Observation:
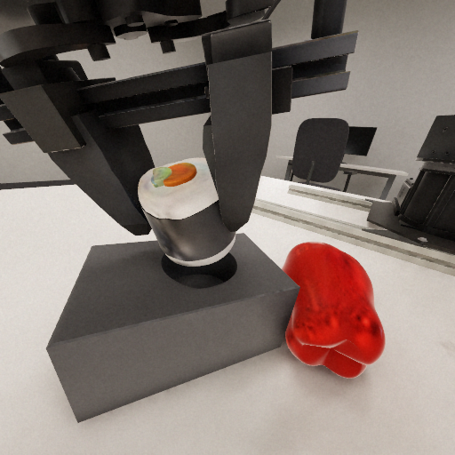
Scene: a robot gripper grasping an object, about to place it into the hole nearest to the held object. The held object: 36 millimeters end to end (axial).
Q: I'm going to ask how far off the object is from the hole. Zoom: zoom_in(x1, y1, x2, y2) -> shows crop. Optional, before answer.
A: zoom_in(70, 120, 280, 330)
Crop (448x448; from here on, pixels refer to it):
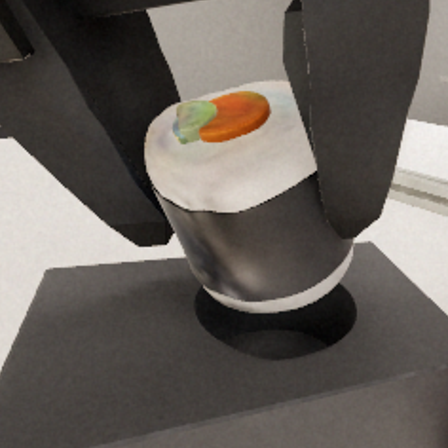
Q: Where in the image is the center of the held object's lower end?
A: [277, 256]
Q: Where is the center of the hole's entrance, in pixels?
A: [275, 302]
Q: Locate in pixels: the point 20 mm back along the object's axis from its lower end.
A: [251, 182]
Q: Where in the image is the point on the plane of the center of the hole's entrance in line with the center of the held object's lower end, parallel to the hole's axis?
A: [274, 303]
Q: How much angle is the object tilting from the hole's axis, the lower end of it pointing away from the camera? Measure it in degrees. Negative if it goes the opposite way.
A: 16
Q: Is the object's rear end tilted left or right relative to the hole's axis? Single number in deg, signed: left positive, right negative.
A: 16
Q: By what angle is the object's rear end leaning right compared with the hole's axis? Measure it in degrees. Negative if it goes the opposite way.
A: -16
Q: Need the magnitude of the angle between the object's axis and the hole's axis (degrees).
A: 23
